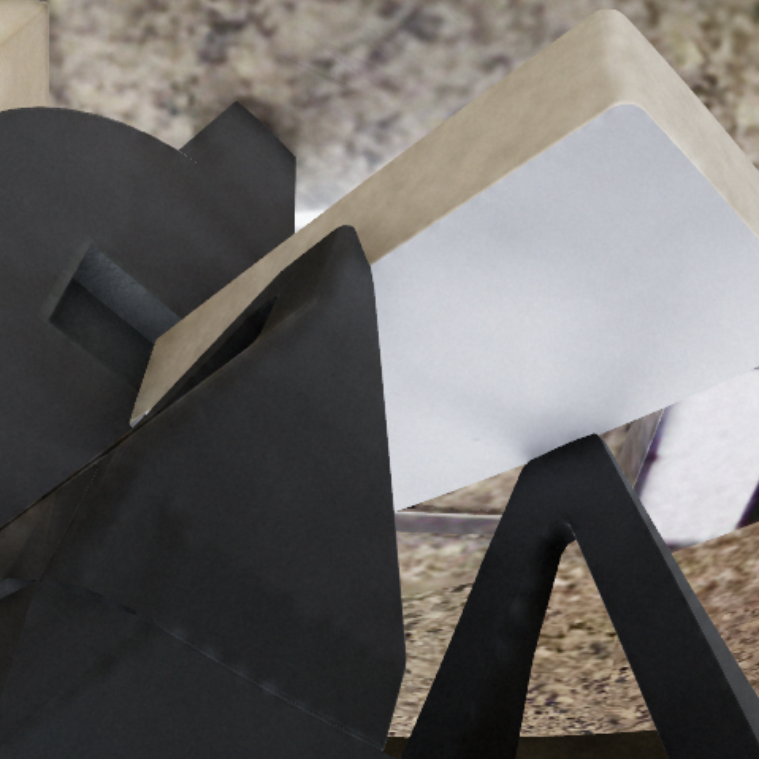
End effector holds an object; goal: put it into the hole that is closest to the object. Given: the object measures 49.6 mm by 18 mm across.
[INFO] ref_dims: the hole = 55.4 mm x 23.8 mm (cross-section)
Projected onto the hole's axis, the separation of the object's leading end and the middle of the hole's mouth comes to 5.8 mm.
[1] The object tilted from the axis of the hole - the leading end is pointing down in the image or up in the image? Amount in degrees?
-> 1° up
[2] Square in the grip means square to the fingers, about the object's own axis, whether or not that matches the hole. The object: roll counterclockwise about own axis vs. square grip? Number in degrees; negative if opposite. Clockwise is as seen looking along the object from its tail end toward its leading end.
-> 11
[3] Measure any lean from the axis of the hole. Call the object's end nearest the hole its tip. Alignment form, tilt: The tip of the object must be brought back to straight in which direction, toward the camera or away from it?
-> The tip must be brought back 11° toward the camera.
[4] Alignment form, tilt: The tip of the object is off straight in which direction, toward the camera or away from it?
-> The tip is off straight by 11° away from the camera.
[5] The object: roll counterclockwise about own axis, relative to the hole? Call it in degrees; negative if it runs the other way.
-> 7
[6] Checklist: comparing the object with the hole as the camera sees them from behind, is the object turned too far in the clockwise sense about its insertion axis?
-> No
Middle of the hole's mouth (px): x=179, y=367
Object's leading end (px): x=247, y=442
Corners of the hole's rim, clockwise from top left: x=91, y=243, x=287, y=404, x=270, y=489, x=48, y=320
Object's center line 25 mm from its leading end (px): x=331, y=399
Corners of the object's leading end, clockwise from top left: x=152, y=343, x=350, y=453, x=338, y=531, x=125, y=426
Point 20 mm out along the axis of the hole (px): x=247, y=320
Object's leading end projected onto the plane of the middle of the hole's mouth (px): x=227, y=453
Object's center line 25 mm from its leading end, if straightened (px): x=343, y=385
